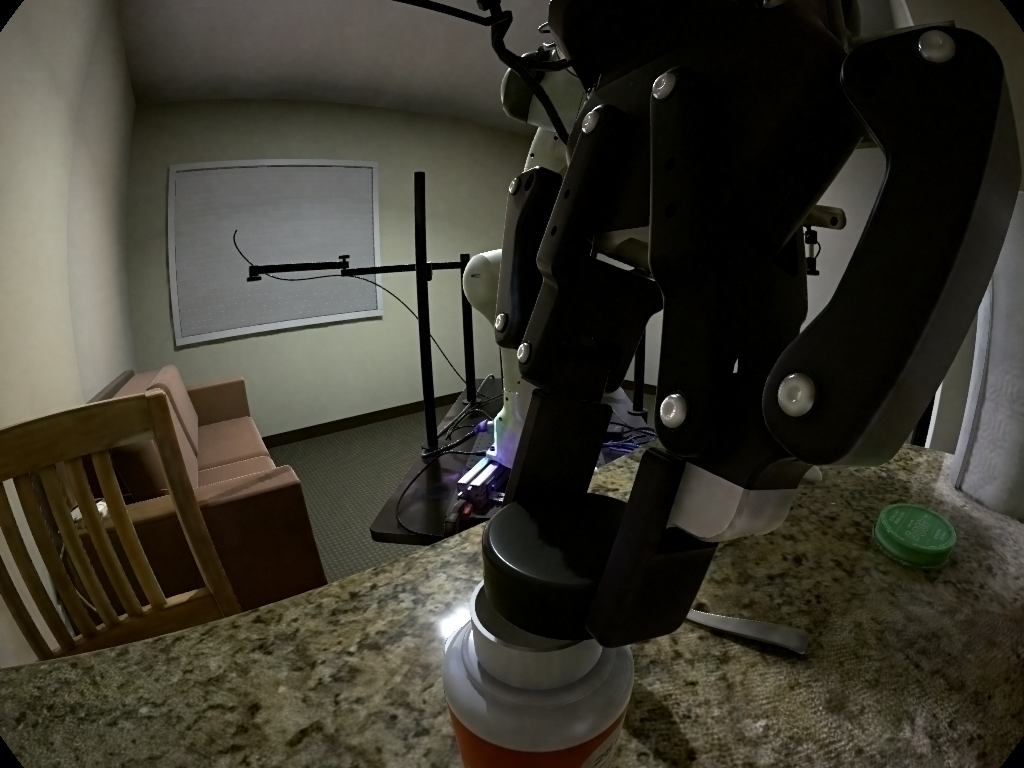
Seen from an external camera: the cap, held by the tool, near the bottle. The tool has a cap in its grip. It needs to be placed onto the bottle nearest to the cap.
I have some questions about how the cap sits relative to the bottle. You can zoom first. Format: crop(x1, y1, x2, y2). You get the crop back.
crop(360, 398, 730, 768)
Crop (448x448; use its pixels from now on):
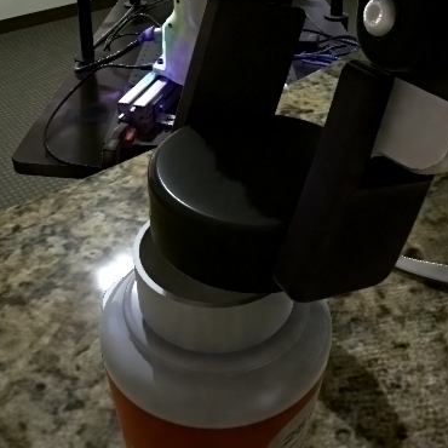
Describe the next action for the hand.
Shift the cap 7.2 mm left and 4.5 mm towards the camera. Then push it straight on.
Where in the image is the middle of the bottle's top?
(215,246)
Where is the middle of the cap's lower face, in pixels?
(254,221)
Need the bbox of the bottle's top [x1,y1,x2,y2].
[132, 197, 298, 308]
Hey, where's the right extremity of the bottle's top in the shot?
(300,246)
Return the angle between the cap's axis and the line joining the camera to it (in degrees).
50
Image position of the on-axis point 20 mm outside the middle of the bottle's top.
(215,161)
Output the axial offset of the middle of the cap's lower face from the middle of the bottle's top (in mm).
2.9
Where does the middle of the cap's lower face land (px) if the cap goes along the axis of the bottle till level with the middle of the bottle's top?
(253,232)
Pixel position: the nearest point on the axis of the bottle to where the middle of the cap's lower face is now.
(215,235)
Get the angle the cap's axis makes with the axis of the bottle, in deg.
2
